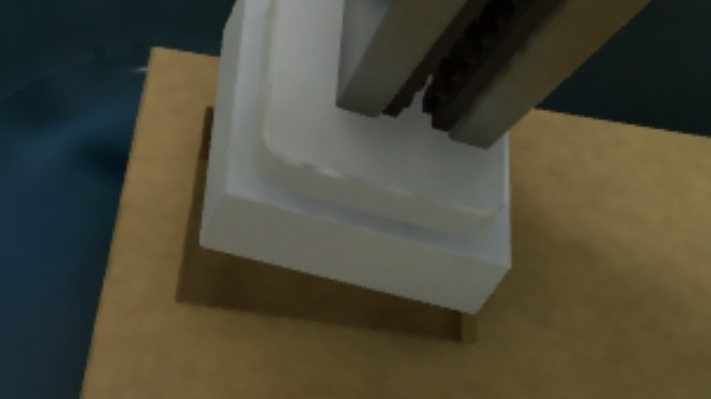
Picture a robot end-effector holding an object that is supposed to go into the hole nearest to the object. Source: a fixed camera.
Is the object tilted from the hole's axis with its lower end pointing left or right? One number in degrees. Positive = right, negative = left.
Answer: -11.9
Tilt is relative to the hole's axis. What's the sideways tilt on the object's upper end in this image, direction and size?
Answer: Right, 11.9°
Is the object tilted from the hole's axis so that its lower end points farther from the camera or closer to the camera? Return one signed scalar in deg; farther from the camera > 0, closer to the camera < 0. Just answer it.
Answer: 7.4
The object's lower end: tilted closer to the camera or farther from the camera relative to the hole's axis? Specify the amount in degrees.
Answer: 7.4° farther
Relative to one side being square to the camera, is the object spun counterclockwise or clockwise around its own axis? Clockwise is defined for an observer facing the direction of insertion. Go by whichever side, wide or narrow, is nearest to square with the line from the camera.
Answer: counterclockwise
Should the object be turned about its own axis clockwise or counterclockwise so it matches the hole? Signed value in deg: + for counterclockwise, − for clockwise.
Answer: -2.5
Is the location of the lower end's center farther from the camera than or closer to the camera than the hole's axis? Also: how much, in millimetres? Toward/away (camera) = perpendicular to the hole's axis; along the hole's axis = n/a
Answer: 0.0 mm
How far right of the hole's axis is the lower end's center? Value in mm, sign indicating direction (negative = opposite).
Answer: 0.1
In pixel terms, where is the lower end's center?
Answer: [346, 169]
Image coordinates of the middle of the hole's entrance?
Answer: [335, 220]
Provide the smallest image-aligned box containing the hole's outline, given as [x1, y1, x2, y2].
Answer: [173, 105, 476, 345]
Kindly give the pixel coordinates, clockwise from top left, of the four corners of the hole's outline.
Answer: [205, 105], [475, 148], [476, 345], [173, 301]
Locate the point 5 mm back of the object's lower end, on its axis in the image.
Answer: [362, 142]
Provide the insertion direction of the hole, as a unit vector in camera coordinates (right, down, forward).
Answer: [-0.21, 0.69, 0.70]
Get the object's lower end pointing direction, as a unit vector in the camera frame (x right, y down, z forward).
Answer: [-0.39, 0.53, 0.75]
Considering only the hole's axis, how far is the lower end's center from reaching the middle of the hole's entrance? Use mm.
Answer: 7.8 mm
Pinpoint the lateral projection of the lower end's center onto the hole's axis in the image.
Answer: [345, 169]
